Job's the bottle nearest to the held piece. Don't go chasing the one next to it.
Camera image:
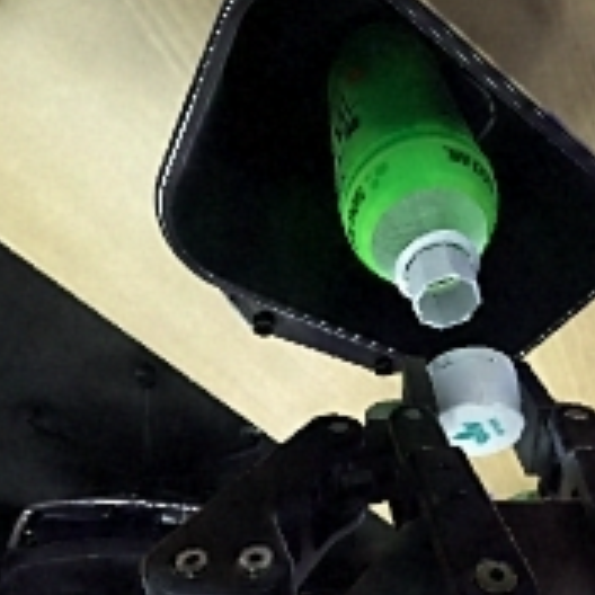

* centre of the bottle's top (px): [447, 302]
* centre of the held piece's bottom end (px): [467, 377]
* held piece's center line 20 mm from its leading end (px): [474, 430]
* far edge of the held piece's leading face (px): [475, 403]
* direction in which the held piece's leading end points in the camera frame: [-0.02, -0.80, 0.60]
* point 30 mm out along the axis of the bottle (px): [465, 364]
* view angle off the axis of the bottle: 42°
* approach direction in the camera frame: [-0.12, -0.76, 0.64]
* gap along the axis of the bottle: 31 mm
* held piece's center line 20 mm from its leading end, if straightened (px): [482, 427]
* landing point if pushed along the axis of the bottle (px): [448, 313]
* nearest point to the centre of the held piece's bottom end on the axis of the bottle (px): [466, 366]

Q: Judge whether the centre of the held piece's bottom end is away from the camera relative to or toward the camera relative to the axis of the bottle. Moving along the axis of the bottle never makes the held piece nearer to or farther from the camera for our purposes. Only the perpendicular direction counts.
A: away

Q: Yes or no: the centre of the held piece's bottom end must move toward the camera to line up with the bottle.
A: yes

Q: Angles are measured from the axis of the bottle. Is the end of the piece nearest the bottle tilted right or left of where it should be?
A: right

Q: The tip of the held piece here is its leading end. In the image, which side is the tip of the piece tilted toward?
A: Right
